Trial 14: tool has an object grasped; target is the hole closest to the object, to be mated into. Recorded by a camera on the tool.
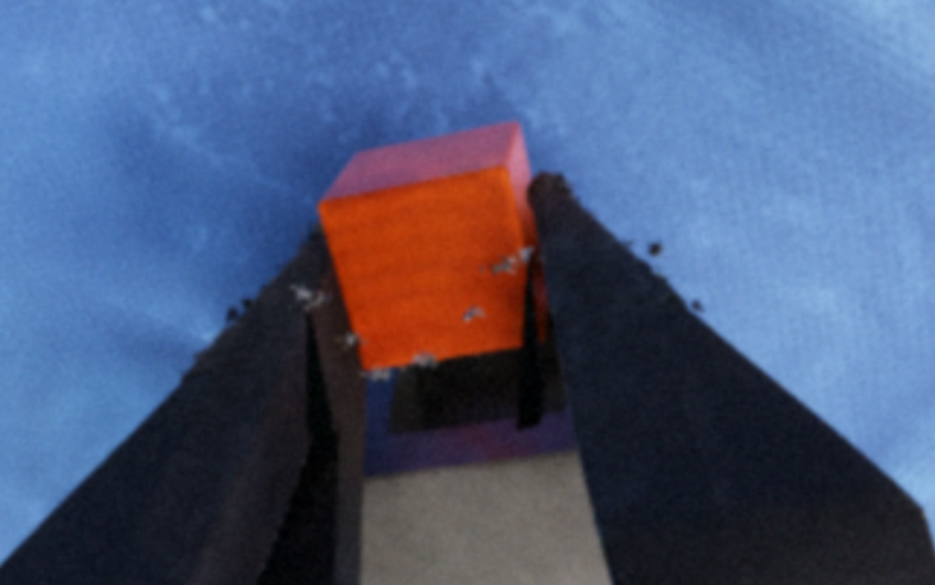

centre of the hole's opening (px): [478, 366]
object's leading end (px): [463, 321]
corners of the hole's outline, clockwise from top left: [403, 327], [562, 302], [566, 411], [386, 436]
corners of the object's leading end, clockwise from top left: [393, 302], [553, 274], [546, 344], [362, 373]
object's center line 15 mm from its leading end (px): [439, 224]
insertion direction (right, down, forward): [0.26, 0.82, 0.51]
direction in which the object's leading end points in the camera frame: [0.24, 0.92, 0.30]
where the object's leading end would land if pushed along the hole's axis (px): [484, 393]
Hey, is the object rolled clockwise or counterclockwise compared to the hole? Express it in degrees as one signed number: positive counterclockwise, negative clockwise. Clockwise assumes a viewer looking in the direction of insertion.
0
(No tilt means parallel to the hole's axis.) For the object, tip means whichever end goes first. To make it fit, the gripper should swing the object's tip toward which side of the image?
Right
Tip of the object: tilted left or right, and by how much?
Left by 2°
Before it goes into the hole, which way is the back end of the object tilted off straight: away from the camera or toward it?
The back end is tilted 13° away from the camera.
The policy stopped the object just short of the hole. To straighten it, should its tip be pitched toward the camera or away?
Its tip should be pitched away from the camera.
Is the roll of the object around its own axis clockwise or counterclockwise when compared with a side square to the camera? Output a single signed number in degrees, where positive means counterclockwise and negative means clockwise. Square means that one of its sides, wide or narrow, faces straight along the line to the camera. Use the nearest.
-12
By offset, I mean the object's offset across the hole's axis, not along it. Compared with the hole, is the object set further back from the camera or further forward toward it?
Further forward
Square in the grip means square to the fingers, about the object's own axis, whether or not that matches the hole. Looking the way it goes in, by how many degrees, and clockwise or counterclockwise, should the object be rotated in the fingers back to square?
It should be rotated 3° counterclockwise back to square.
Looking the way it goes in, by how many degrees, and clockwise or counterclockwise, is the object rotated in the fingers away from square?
It's rotated 3° clockwise away from square.
